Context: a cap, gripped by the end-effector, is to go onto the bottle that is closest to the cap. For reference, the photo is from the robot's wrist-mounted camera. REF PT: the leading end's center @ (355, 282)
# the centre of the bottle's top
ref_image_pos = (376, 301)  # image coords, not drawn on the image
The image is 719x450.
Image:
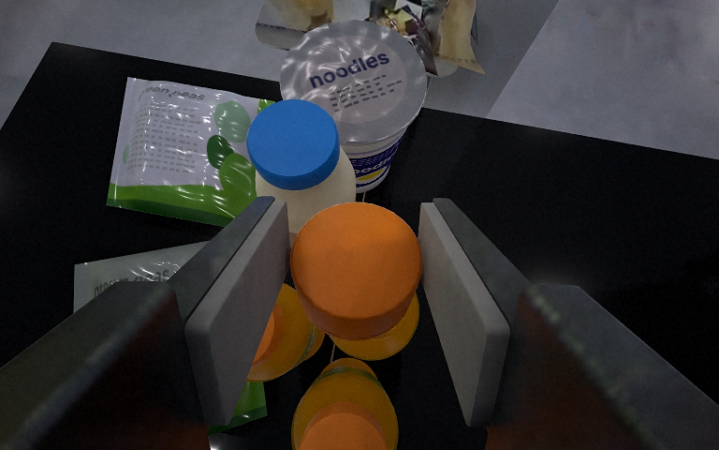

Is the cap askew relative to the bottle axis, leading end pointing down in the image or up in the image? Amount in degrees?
15 deg down

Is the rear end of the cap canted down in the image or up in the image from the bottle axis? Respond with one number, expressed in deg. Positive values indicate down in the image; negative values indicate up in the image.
-15

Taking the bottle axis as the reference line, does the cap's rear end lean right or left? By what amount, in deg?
0 deg

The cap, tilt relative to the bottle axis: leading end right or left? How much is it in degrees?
0 deg

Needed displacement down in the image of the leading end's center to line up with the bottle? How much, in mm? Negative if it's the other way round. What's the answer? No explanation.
2

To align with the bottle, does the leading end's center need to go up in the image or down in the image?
down

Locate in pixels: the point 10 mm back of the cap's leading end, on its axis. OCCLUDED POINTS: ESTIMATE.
(356, 267)

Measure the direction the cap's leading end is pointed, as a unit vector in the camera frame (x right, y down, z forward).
[-0.03, 0.53, 0.84]

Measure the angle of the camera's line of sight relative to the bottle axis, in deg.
6

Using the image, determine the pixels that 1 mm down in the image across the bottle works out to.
2.6

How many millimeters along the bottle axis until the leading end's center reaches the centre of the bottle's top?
Unclear when looking along the axis: about 28 to 43 mm. A look from the side would help.

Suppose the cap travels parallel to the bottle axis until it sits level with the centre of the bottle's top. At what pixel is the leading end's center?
(354, 296)
